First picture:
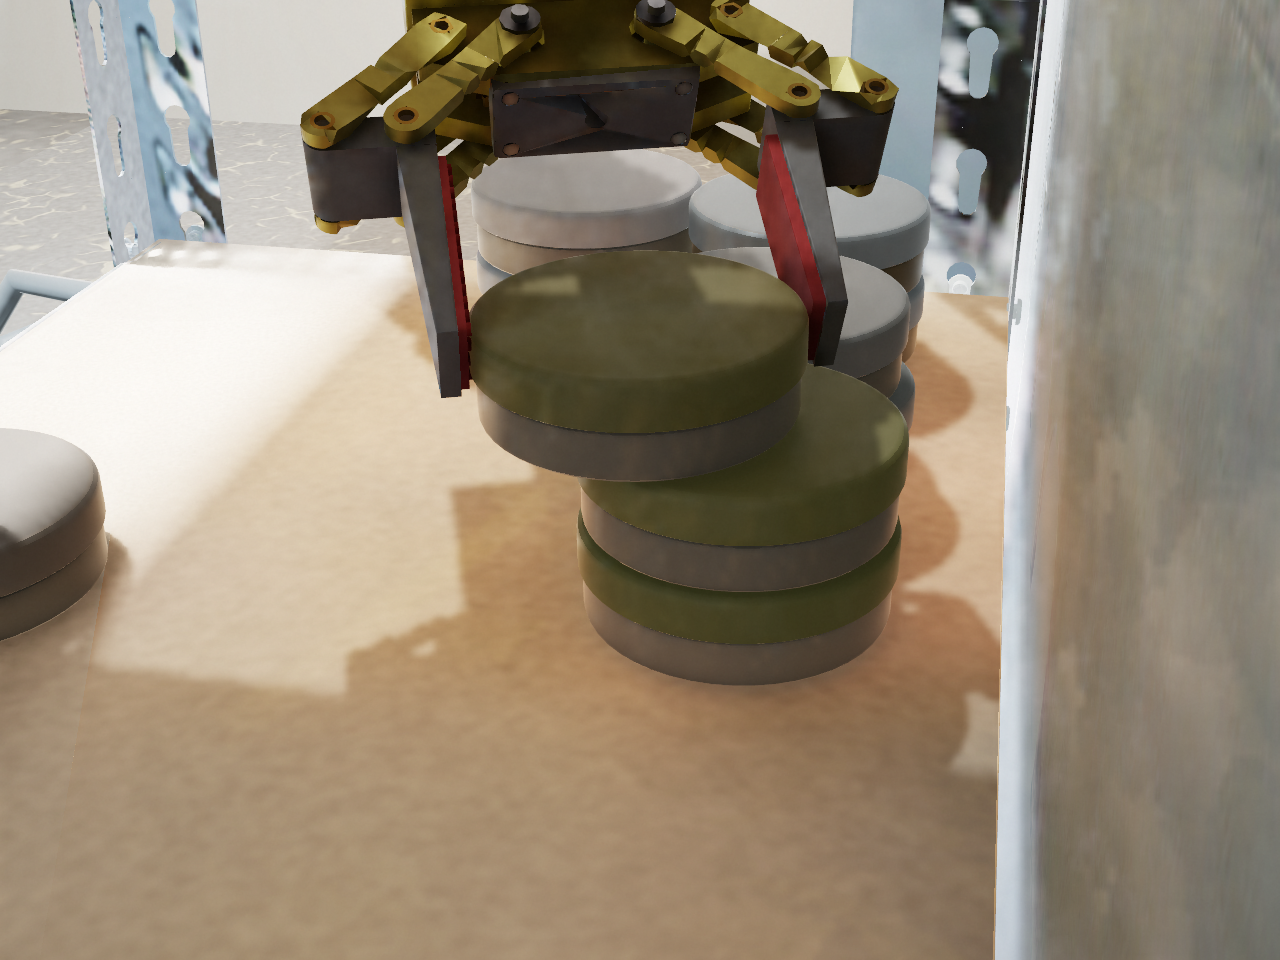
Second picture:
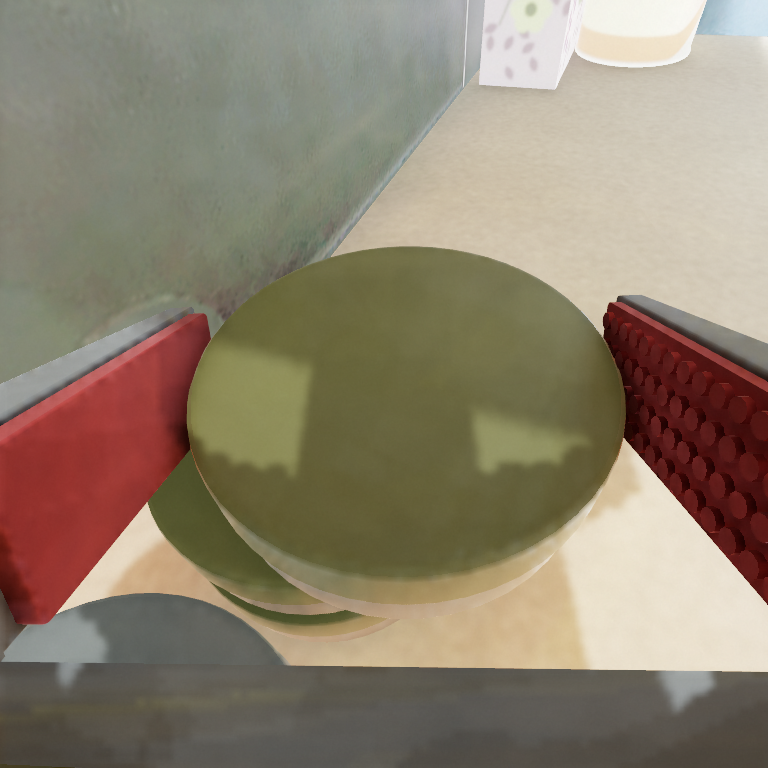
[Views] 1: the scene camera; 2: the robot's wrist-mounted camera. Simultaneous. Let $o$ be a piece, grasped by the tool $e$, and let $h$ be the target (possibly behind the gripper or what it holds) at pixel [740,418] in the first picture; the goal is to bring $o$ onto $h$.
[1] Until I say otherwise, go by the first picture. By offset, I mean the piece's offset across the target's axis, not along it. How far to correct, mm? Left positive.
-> -24.1 mm
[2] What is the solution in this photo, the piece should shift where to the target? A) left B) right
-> B
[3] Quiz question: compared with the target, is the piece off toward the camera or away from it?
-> Away from it
